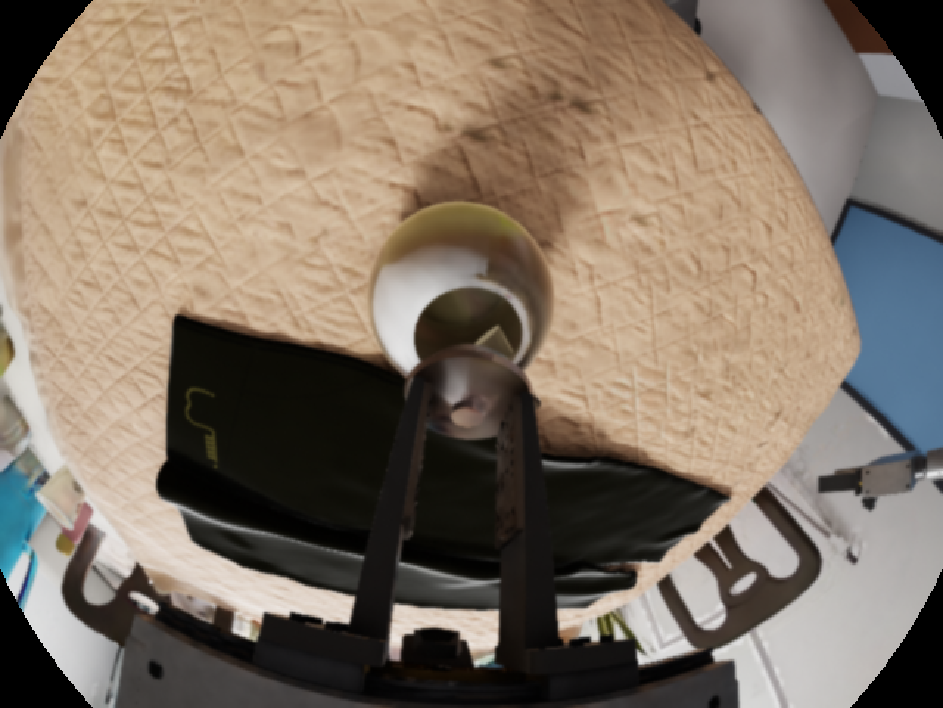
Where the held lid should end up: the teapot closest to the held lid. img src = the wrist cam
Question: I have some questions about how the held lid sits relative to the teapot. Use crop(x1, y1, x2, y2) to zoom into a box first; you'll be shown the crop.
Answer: crop(360, 210, 620, 470)
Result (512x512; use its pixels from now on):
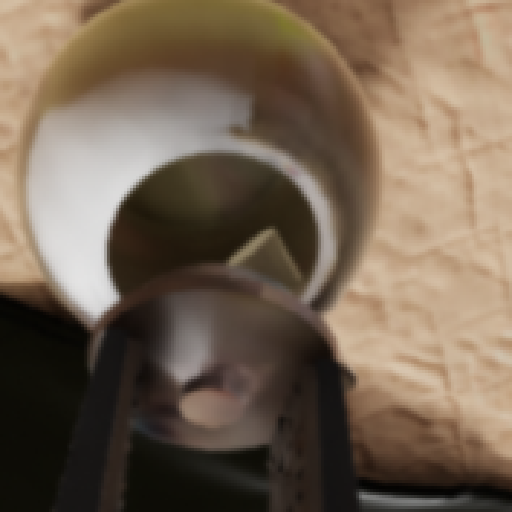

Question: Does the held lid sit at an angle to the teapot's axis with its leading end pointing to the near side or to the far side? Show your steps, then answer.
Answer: If it were straight, the held lid would be seen about 35° from end-on
It's seen about 47° from end-on
Its back end leans 47 - 35 = 12° to the far side, so its leading end points to the near side
Answer: Near side

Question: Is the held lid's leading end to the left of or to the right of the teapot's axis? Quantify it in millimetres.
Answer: Left, 2.4 mm

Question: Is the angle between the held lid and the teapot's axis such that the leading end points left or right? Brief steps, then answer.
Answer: Leading end at x=216, y=334
10 mm back along its center line: x=213, y=375
If it were straight, that would be at x=221, y=366
The difference has a component of 9.5 px left
At about 5.63 px/mm, that's 9.5 / 5.63 = 1.7 mm
Its back end leans asin(1.7 / 10) = 10° that way, so its leading end points right
Answer: Right

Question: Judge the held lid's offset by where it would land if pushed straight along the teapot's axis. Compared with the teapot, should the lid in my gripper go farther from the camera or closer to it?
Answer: It should go closer to the camera.

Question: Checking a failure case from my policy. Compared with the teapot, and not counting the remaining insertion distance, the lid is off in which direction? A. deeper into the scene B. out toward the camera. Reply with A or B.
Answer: A
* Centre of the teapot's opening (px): x=214, y=254
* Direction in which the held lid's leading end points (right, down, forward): [0.04, -0.67, 0.74]
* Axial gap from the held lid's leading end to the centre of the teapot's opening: 4.6 mm
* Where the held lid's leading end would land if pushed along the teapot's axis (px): x=213, y=321
